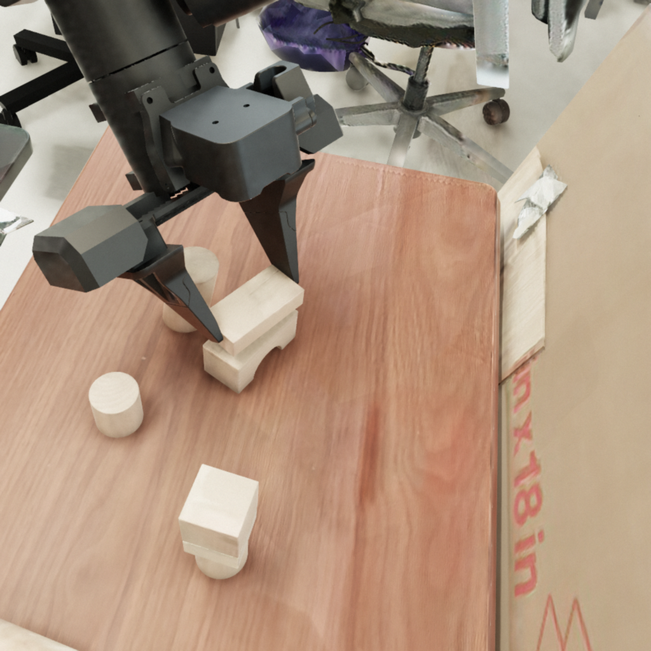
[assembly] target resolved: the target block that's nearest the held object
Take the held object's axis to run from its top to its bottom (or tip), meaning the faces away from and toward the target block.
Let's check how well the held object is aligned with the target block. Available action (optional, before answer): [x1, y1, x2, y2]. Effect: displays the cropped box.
[150, 250, 340, 440]
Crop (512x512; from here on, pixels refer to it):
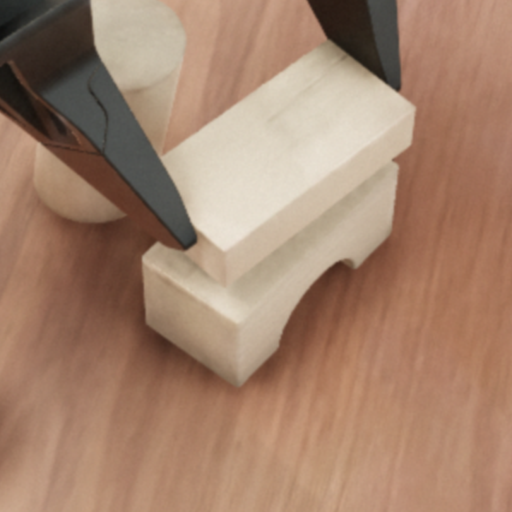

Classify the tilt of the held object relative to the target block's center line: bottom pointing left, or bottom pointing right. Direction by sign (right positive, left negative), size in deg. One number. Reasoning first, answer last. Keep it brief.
Bottom at (277, 178)
10 mm back along its center line: (278, 151)
If it were straight, that would be at (278, 151)
The difference has a component of 0.4 px left
At about 4.39 px/mm, that's 0.4 / 4.39 = 0.1 mm
Its top leans asin(0.1 / 10) = 1° that way, so its bottom points right
Answer: 1

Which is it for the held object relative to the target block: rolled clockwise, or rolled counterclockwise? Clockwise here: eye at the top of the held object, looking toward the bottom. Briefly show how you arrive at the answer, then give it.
Across its bottom, its midline runs from (180, 250) to (368, 110)
Matched to the target block, that would run from (192, 259) to (357, 102)
So it's rolled about 7° clockwise
Answer: clockwise

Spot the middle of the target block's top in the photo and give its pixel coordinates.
(274, 208)

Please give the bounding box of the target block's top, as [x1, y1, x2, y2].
[139, 102, 401, 324]

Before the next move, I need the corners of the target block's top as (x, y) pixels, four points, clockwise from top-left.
(139, 255), (305, 102), (401, 163), (239, 324)

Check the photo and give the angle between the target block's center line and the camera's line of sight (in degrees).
37°

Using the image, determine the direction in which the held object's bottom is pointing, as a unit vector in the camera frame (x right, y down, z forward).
[-0.09, 0.60, 0.79]

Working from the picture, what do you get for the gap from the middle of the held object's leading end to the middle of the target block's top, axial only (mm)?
11.8 mm

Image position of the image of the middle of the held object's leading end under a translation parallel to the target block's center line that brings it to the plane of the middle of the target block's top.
(276, 208)
